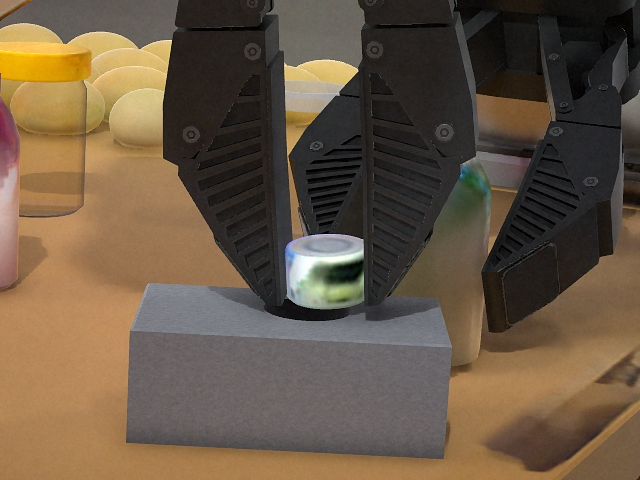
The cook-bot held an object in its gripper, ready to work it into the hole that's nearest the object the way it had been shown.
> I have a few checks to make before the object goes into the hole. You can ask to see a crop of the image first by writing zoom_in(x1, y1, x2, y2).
zoom_in(190, 170, 430, 410)
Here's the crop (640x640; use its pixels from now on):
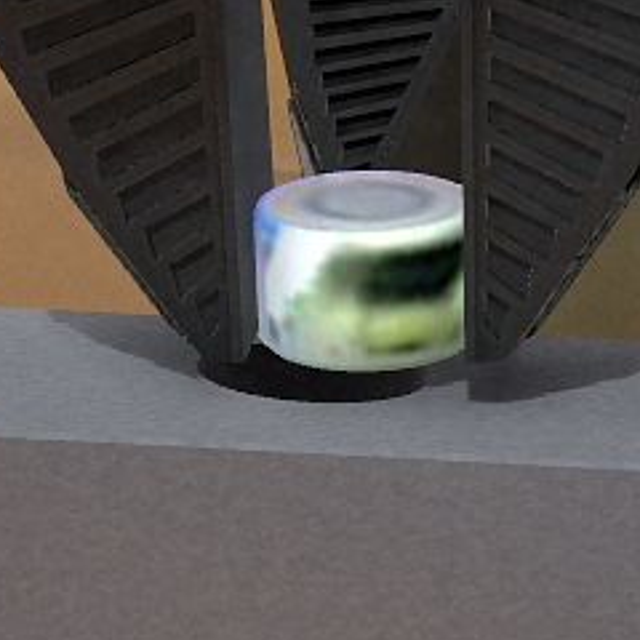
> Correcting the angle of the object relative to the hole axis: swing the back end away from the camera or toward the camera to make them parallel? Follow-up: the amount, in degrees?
Away, 4°
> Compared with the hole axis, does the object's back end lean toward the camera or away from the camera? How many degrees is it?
Toward, 4°
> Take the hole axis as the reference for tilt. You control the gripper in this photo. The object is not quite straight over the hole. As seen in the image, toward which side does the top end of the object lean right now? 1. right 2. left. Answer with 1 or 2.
2
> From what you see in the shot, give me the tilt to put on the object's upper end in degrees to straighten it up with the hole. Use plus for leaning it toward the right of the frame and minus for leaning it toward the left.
5°
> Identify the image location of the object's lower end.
[369, 338]
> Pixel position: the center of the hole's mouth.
[312, 371]
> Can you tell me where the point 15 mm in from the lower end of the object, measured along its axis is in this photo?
[366, 199]
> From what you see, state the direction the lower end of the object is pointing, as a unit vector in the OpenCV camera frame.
[0.02, 0.96, 0.29]
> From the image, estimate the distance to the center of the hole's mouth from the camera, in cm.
47.4 cm
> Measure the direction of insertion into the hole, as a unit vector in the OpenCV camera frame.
[-0.06, 0.97, 0.22]
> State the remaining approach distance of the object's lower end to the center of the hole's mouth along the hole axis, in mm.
2.9 mm
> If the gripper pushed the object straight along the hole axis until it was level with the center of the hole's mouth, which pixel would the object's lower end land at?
[367, 366]
